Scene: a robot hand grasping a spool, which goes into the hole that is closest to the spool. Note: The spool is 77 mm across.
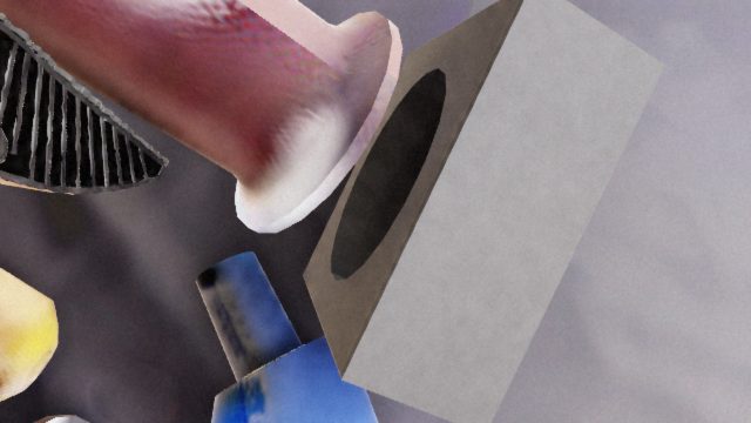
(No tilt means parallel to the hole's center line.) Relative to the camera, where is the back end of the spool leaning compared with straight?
Toward the camera
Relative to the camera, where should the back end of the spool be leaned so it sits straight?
Away from the camera
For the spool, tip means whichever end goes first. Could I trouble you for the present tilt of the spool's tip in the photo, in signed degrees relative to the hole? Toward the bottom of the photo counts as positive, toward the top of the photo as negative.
+7°
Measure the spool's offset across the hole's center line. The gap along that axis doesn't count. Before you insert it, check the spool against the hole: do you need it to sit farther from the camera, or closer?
Farther
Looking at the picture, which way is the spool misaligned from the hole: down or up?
Up
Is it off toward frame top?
Yes
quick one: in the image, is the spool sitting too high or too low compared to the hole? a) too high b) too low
a
